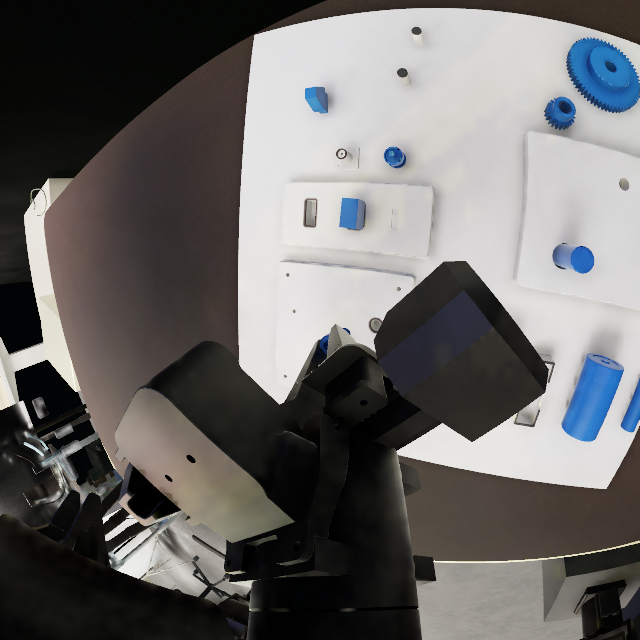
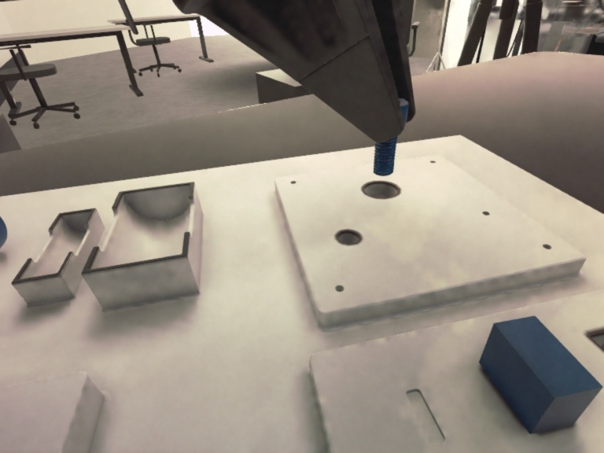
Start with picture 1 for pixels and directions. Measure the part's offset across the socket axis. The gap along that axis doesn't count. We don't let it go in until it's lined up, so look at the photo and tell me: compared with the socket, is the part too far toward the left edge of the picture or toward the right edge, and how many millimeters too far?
Toward the left edge, 14.0 mm
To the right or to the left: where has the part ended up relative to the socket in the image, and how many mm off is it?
To the left, 14.0 mm
